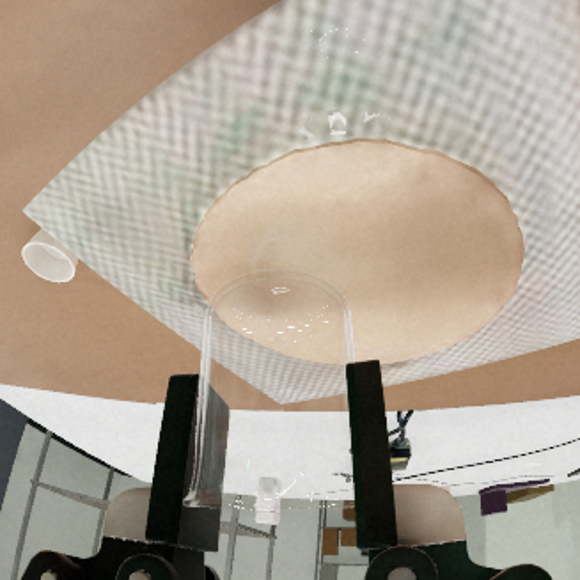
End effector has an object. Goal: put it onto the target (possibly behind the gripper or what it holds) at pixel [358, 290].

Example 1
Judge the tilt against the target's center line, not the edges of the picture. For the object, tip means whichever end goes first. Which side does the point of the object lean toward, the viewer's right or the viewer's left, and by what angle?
The viewer's left, 5°
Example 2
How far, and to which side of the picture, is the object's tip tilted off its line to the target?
5° to the left
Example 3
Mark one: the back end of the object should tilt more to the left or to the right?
left
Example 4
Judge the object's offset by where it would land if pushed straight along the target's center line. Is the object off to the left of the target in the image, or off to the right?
It's off to the left.
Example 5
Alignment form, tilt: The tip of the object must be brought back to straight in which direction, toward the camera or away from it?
The tip must be brought back 7° away from the camera.
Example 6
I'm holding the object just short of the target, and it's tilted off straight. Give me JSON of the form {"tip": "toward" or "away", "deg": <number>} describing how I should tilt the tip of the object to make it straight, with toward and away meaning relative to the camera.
{"tip": "away", "deg": 7}
